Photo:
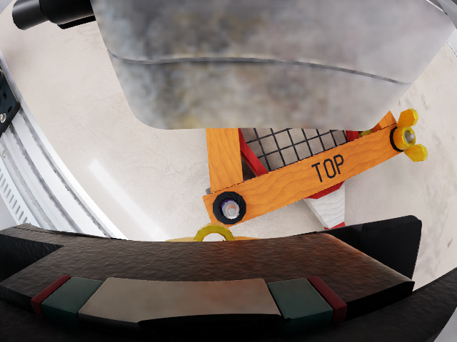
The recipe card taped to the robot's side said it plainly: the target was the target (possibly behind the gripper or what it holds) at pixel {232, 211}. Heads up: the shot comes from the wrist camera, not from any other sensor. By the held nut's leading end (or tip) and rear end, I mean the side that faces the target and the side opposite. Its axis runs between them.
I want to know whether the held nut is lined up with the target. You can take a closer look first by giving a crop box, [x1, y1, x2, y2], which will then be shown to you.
[170, 170, 270, 270]
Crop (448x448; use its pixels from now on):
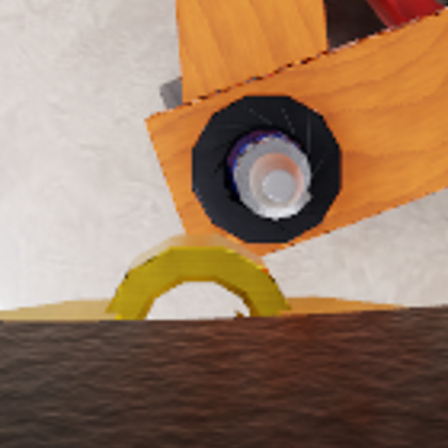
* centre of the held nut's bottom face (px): (198, 318)
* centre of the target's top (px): (278, 186)
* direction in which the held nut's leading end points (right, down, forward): [-0.07, 0.13, 0.99]
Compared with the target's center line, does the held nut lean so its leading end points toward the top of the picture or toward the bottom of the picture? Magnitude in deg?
Can't tell exactly from this view: somewhere between 4° up and 32° down. I'd look again from closer, or from another side.
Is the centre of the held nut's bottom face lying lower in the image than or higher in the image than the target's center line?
lower
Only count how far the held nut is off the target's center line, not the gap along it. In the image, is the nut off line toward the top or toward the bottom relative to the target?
Toward the bottom
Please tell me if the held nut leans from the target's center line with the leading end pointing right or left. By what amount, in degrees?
Unclear from this view: somewhere between 11° left and 25° right. I'd look again from closer, or from another side.
